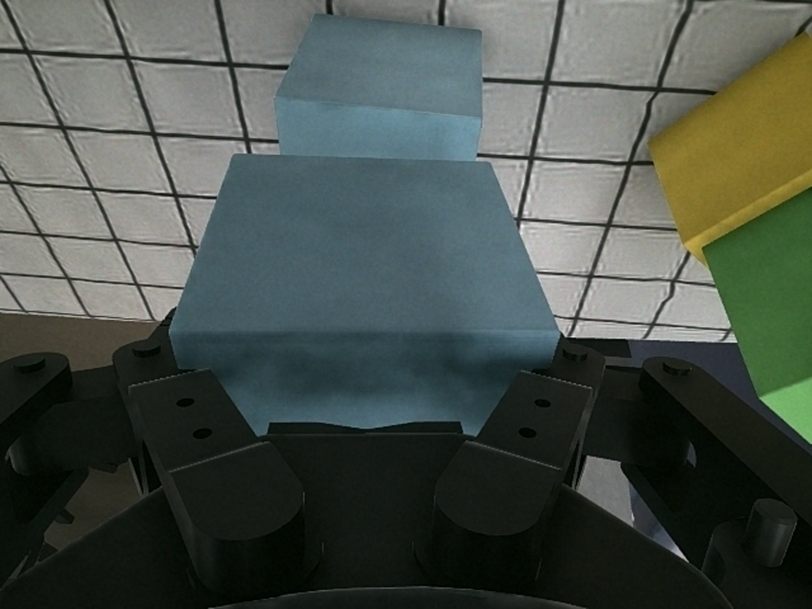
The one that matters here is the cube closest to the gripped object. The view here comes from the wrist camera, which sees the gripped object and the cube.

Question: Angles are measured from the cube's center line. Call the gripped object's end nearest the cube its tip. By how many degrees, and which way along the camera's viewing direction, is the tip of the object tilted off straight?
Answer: 10° away from the camera
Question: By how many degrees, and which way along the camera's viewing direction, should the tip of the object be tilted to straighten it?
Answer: 10° toward the camera
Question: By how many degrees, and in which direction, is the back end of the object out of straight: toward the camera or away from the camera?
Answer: 10°, toward the camera
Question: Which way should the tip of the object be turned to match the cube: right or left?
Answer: Right
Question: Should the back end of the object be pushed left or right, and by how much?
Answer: Left, 7°
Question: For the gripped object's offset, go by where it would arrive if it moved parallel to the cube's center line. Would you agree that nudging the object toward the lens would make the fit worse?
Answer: Yes
